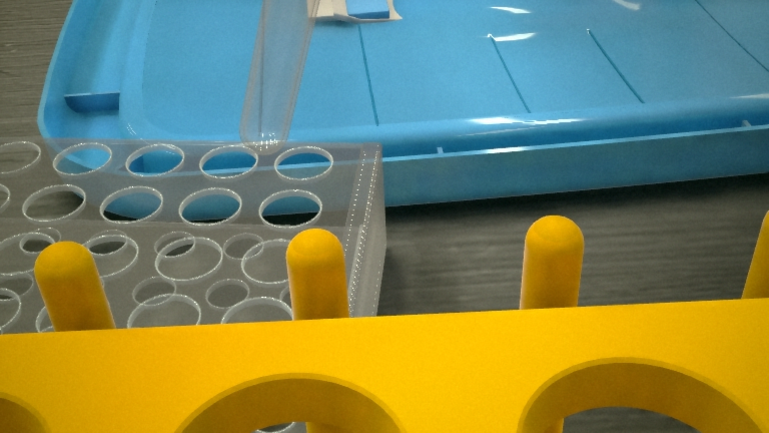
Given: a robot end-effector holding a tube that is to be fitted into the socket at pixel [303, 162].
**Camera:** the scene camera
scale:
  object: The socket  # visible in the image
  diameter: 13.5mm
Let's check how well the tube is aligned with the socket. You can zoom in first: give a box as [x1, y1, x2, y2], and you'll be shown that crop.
[150, 0, 440, 290]
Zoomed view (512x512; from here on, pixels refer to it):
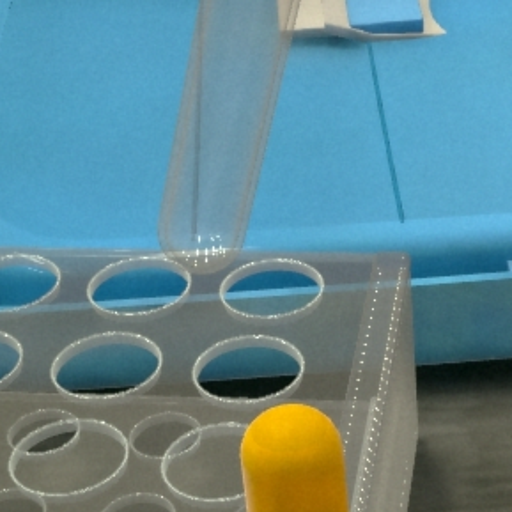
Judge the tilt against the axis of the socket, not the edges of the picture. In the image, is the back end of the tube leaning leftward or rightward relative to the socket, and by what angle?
Rightward, 16.7°
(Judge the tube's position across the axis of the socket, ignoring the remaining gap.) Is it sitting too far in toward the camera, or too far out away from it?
Too far in toward the camera
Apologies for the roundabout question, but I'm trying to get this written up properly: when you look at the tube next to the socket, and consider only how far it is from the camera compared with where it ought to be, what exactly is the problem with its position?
It's too close to the camera
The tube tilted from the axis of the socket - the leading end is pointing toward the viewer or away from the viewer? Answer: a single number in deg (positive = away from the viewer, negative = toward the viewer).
3.0
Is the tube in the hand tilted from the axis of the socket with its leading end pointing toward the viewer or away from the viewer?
Away
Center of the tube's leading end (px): (194, 265)
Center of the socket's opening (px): (271, 286)
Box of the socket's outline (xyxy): [222, 260, 320, 315]
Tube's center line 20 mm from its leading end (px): (220, 139)
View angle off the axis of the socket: 56.5°
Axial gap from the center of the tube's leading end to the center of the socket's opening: 6 mm
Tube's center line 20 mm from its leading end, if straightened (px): (174, 134)
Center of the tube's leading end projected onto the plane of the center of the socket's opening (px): (199, 301)
